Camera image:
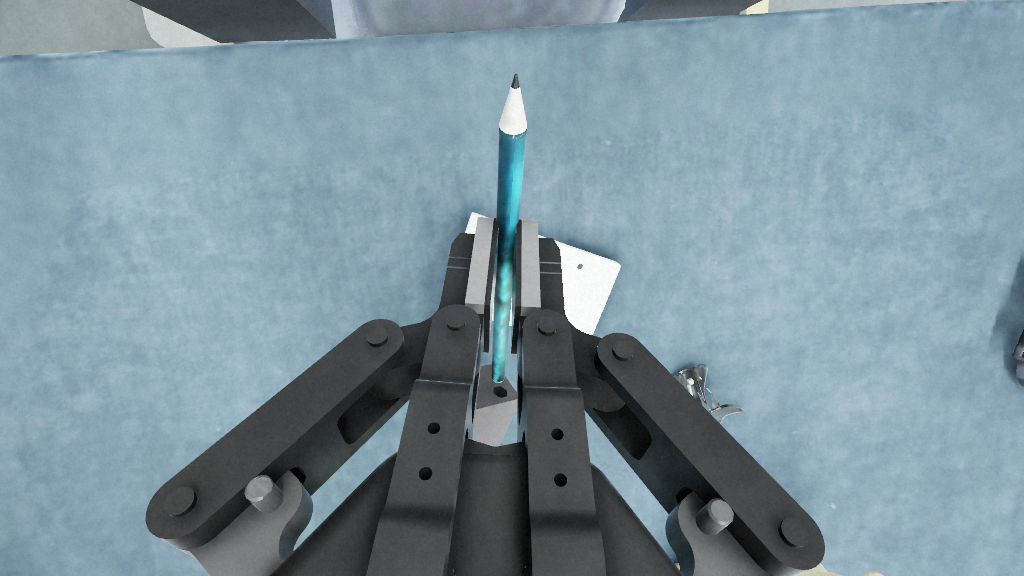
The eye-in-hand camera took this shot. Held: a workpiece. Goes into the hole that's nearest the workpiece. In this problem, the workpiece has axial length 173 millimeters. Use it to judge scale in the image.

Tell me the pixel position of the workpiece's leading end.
[498, 377]
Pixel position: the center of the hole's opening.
[500, 391]
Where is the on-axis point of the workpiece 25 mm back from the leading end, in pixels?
[499, 357]
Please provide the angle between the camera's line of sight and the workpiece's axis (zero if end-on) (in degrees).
23
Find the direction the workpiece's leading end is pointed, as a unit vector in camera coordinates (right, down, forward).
[-0.05, 0.54, 0.84]
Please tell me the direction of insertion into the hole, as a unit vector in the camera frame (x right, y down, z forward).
[-0.30, 0.81, 0.51]
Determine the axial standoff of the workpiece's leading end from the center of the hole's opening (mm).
7.1
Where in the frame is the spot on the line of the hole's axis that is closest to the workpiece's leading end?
[504, 382]
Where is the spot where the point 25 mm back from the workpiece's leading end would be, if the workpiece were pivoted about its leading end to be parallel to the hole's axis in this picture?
[512, 341]
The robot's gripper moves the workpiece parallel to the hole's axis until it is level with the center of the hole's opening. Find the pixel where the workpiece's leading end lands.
[494, 387]
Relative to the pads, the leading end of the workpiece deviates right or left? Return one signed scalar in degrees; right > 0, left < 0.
0
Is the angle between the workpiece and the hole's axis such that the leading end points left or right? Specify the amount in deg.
7° right
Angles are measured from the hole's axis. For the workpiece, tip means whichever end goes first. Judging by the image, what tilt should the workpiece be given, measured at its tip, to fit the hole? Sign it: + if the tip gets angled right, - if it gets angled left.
-7°
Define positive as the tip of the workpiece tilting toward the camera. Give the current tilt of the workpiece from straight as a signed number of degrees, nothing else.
-28
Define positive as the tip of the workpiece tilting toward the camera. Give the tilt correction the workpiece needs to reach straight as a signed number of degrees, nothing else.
28
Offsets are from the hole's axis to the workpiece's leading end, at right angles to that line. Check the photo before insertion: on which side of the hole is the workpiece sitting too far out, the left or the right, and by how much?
The left, 3.9 mm
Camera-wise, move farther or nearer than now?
Nearer
